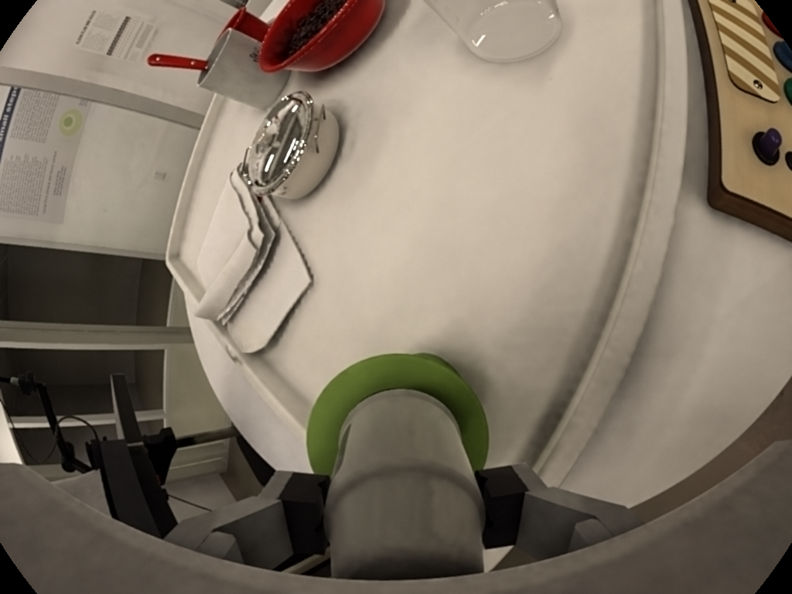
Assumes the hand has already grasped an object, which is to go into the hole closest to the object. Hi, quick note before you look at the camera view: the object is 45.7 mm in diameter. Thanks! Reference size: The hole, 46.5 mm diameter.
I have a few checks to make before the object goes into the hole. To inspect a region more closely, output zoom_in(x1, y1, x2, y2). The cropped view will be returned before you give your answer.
zoom_in(270, 314, 550, 594)
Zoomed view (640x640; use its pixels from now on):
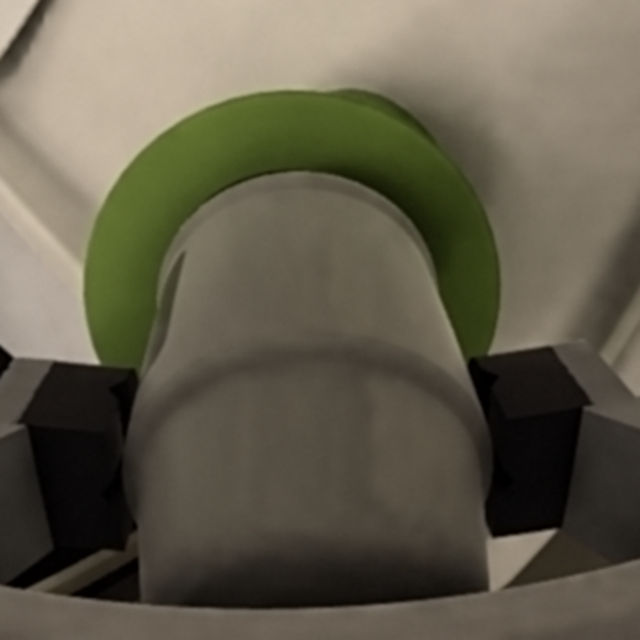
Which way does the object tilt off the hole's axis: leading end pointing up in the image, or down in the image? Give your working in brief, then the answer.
Leading end at (297, 301)
50 mm back along its center line: (309, 490)
If it were straight, that would be at (304, 408)
The difference has a component of 85.4 px down in the image
At about 8.38 px/mm, that's 85.4 / 8.38 = 10.2 mm
Its tail end leans asin(10.2 / 50) = 12° that way, so its leading end points up in the image
Answer: Up
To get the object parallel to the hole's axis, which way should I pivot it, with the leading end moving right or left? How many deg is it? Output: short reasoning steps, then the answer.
Leading end at (297, 301)
50 mm back along its center line: (309, 490)
If it were straight, that would be at (304, 408)
The difference has a component of 5.2 px right
At about 9.94 px/mm, that's 5.2 / 9.94 = 0.5 mm
Its tail end leans asin(0.5 / 50) = 1° that way, so its leading end points left
Answer: 1° right
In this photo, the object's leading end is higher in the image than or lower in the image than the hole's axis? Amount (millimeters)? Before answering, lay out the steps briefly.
Leading end at (297, 301), hole at (292, 299)
Gap along the axis ≈ 6.9 mm
Pushed straight in, it lands at (297, 292)
Its miss has a component of 7.3 px up in the image
Scale that way ≈ 5.43 px/mm
Offset = 7.3 / 5.43 = 1.3 mm
Answer: 1.3 mm higher
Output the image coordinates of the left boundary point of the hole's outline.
(159, 296)
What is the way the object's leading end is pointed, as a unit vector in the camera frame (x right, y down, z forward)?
[-0.01, 0.03, 1.00]
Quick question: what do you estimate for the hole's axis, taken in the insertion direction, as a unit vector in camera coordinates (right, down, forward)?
[0.00, 0.23, 0.97]
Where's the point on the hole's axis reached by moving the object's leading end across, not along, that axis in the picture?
(292, 309)
